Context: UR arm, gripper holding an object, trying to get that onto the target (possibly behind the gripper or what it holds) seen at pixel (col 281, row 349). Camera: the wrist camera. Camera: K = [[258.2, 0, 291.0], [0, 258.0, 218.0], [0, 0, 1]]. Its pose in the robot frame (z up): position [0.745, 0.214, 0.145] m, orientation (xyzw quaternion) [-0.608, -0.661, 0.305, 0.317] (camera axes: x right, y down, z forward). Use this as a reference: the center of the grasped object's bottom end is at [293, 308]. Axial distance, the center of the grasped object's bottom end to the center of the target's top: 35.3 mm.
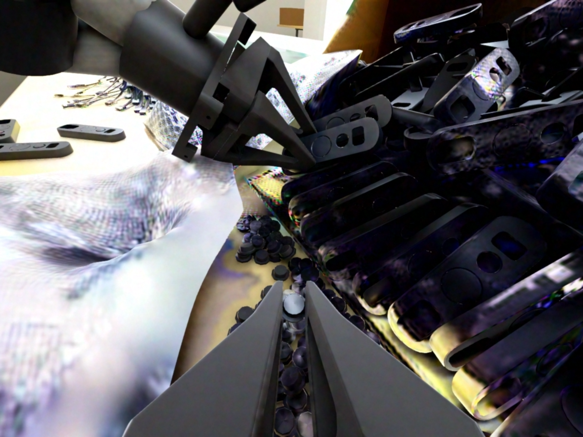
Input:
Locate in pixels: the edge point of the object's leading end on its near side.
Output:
[292, 322]

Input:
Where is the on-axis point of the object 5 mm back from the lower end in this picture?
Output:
[294, 303]

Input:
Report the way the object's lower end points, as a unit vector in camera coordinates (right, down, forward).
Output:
[-0.03, 0.63, 0.77]

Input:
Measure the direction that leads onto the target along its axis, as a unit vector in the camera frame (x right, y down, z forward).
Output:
[-0.05, 0.79, 0.61]

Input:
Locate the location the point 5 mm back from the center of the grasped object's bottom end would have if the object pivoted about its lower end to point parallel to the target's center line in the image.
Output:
[294, 301]

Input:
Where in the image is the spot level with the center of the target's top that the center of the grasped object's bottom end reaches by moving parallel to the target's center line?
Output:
[290, 345]

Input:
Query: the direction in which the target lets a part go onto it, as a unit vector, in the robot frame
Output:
[0.00, 0.00, -1.00]

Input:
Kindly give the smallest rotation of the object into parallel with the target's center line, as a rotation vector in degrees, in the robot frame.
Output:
[0, -13, 0]

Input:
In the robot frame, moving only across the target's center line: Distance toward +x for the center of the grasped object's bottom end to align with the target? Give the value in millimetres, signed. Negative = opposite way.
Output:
2.5

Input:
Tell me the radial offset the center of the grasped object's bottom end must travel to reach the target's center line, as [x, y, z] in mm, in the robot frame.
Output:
[2.5, -4.2, 0.0]

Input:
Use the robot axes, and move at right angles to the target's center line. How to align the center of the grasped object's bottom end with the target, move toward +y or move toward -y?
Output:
-y

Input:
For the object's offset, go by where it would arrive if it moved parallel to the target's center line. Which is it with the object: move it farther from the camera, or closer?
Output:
Move it closer to the camera, 2.5 mm.

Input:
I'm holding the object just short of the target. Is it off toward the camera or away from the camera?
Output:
It's off away from the camera.
